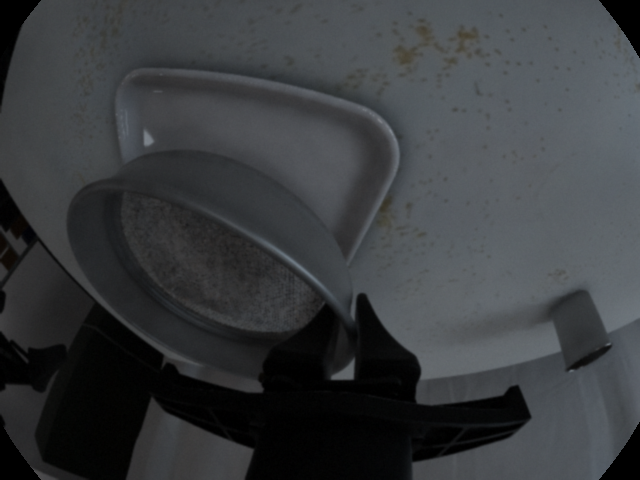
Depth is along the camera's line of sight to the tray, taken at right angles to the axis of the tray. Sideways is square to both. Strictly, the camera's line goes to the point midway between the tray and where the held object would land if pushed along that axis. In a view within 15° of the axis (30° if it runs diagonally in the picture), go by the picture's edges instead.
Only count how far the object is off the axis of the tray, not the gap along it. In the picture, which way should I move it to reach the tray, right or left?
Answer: left
